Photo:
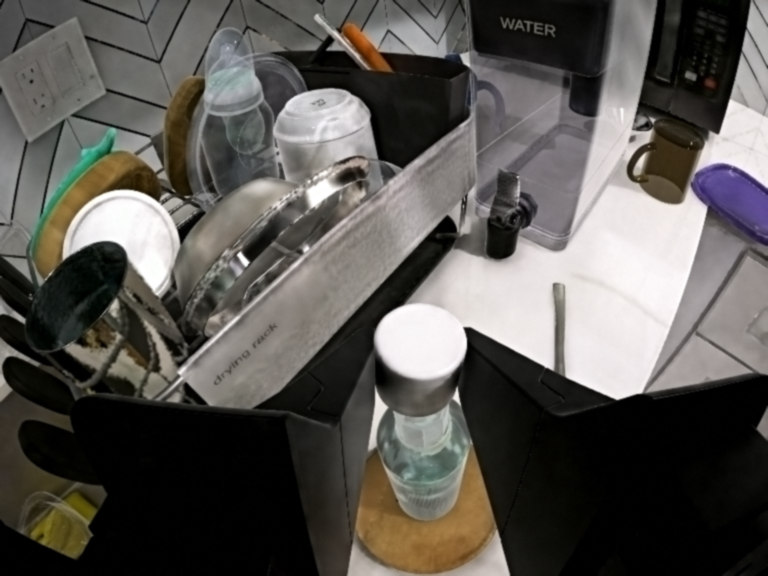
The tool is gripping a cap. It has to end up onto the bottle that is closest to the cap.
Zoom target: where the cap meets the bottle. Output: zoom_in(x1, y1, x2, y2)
zoom_in(310, 290, 480, 460)
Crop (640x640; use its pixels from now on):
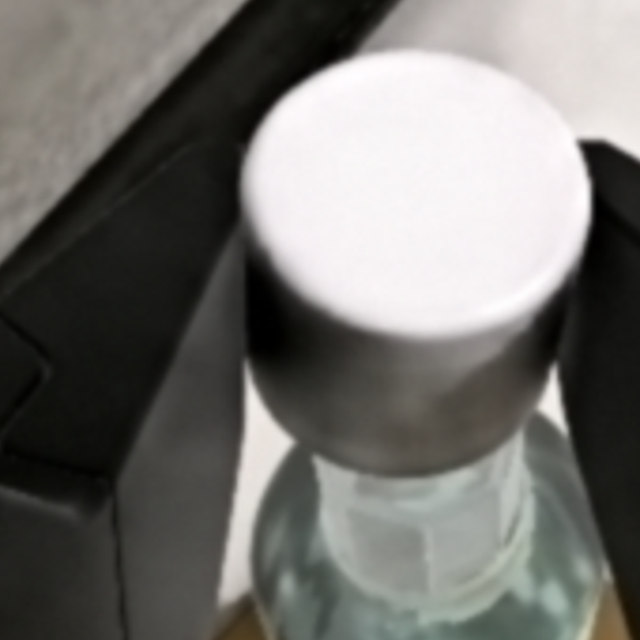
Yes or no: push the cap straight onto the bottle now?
No. Tilt the cap's rear end 6° left, pivoting on its leading end. Then slide it straight on.
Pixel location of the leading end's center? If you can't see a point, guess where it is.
(399, 341)
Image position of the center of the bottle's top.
(417, 430)
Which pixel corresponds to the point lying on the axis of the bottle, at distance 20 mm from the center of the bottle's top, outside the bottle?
(408, 316)
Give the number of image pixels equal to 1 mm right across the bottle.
11.9
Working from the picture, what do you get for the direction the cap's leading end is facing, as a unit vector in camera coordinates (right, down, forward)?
[0.01, 0.68, 0.73]
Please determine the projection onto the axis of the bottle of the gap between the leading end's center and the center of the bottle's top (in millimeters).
16 mm
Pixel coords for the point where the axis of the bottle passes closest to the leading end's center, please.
(410, 341)
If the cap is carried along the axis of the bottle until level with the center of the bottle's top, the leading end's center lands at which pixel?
(408, 430)
